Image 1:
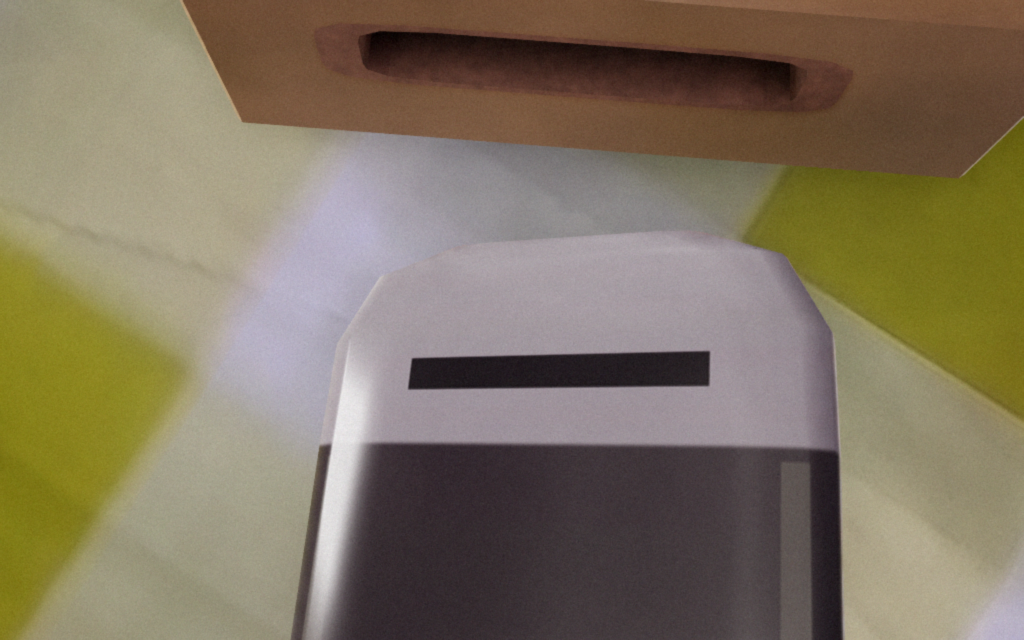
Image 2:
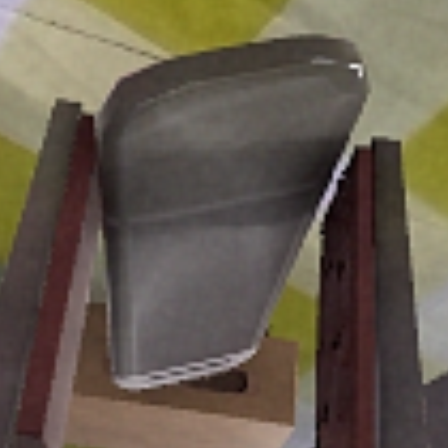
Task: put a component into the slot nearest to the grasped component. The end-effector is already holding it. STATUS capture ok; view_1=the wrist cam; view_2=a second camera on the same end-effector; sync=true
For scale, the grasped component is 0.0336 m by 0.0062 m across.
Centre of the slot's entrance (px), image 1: (580, 69)
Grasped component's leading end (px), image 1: (576, 248)
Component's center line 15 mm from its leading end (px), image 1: (561, 467)
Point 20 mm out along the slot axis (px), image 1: (565, 313)
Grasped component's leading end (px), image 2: (181, 370)
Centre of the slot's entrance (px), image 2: (181, 373)
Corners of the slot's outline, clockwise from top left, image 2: (118, 350), (248, 369), (246, 395), (113, 376)
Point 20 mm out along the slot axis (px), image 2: (185, 346)
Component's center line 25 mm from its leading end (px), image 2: (188, 335)
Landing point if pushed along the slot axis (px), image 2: (178, 391)
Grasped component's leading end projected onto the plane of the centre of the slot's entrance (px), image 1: (589, 33)
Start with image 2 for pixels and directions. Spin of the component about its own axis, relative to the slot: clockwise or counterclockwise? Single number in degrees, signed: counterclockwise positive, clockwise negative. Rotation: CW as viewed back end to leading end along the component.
+21
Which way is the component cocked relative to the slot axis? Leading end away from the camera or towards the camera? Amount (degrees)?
1 degree away
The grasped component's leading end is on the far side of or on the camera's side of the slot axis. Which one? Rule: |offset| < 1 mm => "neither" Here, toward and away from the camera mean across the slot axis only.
Camera's side
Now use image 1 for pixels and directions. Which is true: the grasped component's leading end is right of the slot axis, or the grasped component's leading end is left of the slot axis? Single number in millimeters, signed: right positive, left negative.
+0.5
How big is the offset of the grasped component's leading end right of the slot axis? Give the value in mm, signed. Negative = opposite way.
+0.5
